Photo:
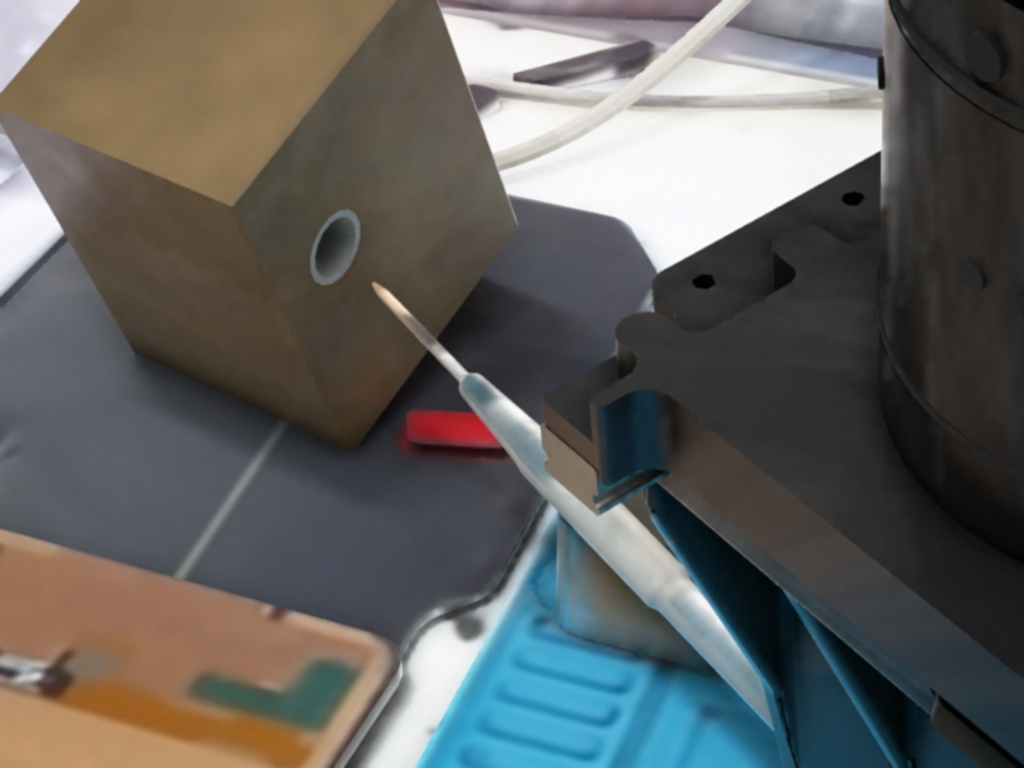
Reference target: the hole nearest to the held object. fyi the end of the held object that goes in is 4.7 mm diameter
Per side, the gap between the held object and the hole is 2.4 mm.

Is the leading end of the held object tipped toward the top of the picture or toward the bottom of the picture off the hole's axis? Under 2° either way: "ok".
Up
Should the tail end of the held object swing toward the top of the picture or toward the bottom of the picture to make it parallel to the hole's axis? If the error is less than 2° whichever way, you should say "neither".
Up
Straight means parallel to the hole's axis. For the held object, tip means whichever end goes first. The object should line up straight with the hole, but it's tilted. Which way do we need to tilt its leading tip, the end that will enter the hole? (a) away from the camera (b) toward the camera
b
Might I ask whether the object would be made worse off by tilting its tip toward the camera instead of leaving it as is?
No
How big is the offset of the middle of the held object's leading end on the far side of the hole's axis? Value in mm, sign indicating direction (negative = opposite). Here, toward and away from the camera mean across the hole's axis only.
7.2
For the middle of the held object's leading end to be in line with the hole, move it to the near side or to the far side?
Near side
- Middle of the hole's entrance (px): [335, 247]
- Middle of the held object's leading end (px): [373, 283]
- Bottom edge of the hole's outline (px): [322, 277]
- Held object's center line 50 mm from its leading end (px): [576, 493]
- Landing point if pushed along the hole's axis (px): [352, 274]
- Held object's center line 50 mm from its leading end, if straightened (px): [655, 402]
